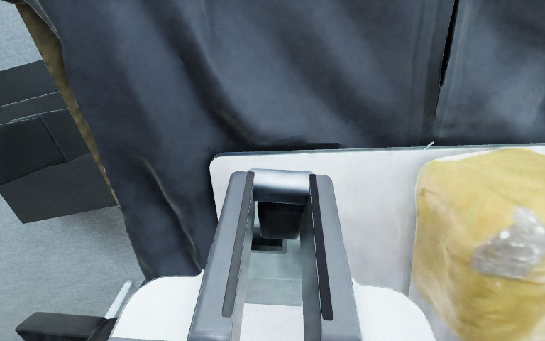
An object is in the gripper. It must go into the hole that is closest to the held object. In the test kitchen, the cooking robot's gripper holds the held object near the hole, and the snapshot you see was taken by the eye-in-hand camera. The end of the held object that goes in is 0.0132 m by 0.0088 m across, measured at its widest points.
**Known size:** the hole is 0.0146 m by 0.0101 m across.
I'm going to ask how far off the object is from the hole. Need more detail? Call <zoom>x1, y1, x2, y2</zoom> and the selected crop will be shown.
<zoom>190, 140, 330, 280</zoom>
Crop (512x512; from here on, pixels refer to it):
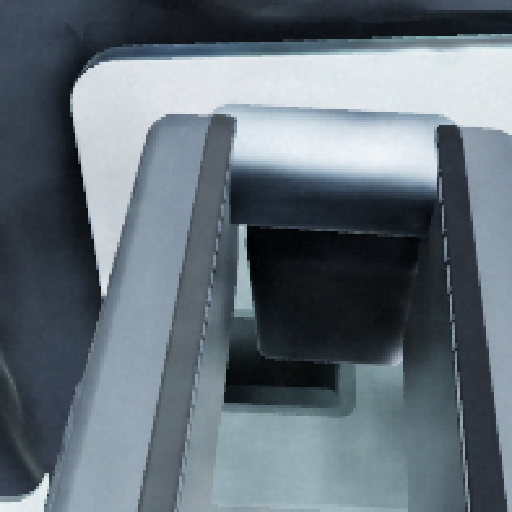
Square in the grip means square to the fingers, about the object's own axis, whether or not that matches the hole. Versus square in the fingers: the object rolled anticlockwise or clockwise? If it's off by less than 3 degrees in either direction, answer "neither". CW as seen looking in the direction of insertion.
neither
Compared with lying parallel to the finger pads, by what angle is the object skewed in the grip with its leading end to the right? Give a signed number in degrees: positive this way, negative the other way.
2.8
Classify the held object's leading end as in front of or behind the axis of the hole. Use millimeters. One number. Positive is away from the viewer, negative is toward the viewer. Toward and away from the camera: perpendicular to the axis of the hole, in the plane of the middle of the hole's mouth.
-4.0
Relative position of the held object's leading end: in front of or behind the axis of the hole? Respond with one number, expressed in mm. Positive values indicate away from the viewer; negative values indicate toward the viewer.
-4.0
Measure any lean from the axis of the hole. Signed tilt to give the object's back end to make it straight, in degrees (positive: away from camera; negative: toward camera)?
+1.9°
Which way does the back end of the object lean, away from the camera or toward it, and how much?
Toward the camera, 1.9 degrees.
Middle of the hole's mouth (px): (273, 360)
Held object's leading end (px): (331, 326)
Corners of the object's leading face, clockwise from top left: (264, 282), (402, 290), (403, 373), (254, 364)
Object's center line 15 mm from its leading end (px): (334, 226)
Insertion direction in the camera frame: [0.01, 0.72, 0.69]
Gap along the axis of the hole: 12.6 mm
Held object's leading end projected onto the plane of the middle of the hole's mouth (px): (329, 394)
